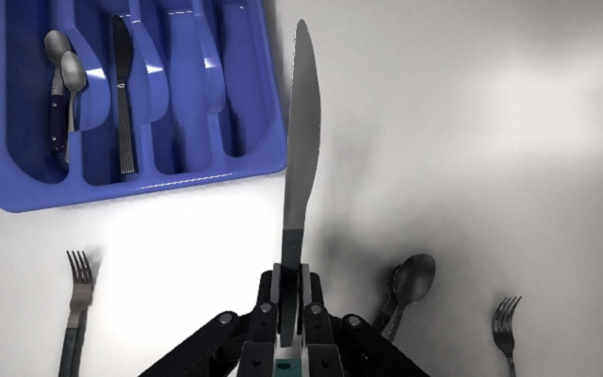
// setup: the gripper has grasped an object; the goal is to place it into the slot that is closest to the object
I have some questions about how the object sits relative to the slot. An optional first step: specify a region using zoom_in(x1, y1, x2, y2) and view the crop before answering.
zoom_in(230, 277, 330, 377)
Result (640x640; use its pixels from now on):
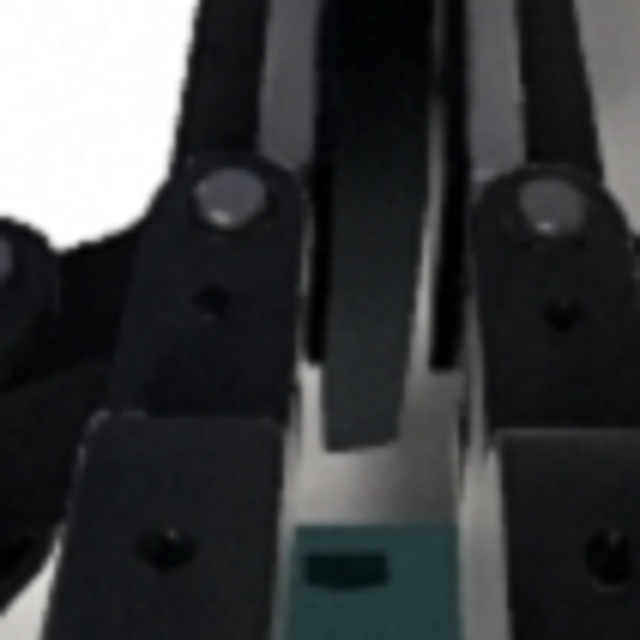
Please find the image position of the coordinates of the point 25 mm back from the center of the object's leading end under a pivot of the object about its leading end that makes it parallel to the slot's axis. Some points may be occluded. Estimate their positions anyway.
[366, 313]
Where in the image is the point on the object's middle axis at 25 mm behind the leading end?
[368, 307]
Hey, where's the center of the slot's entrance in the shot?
[346, 570]
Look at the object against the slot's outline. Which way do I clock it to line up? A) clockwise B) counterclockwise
A
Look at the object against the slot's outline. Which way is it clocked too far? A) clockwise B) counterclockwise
B
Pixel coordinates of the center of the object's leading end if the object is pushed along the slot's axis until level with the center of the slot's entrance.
[351, 577]
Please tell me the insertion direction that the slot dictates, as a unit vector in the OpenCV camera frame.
[-0.06, 0.90, 0.43]
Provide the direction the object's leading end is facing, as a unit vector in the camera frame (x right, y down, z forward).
[-0.07, 0.91, 0.40]
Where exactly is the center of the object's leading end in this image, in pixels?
[359, 442]
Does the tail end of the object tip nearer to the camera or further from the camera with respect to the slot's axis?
further
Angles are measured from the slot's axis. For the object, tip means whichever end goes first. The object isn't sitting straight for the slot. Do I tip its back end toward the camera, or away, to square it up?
Toward
